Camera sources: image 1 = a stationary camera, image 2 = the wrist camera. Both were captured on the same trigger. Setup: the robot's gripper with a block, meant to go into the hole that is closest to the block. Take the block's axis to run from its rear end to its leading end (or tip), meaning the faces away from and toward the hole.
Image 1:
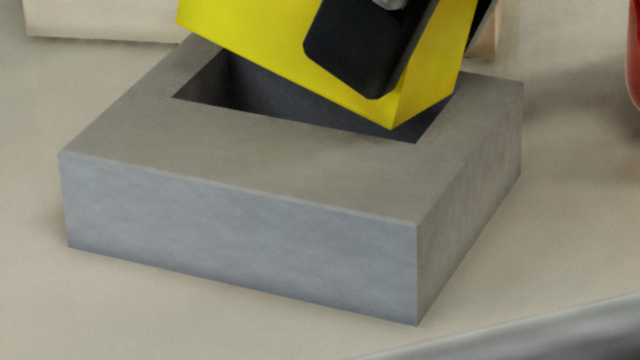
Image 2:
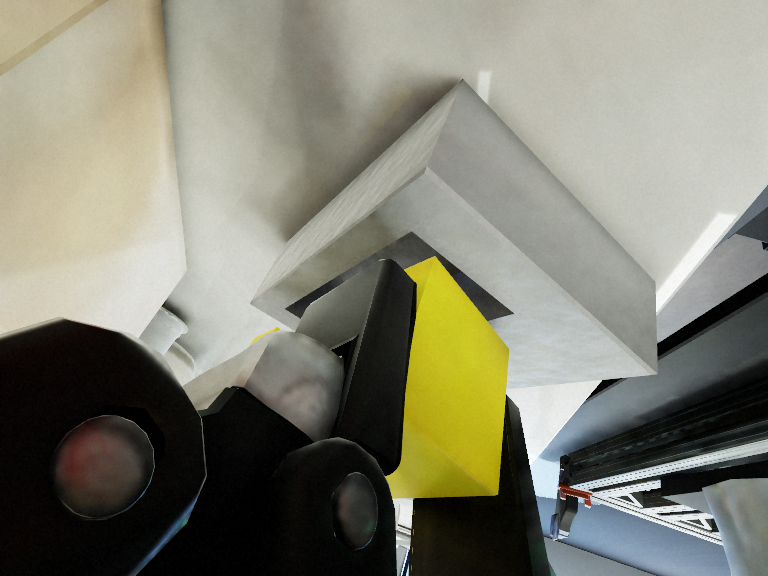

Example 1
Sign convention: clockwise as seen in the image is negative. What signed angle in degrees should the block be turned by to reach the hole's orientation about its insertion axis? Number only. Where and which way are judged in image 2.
9
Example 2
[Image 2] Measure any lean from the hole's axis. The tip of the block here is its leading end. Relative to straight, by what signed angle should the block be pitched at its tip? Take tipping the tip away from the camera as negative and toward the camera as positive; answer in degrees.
+14°
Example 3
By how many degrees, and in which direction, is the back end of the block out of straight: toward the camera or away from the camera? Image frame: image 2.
14°, toward the camera
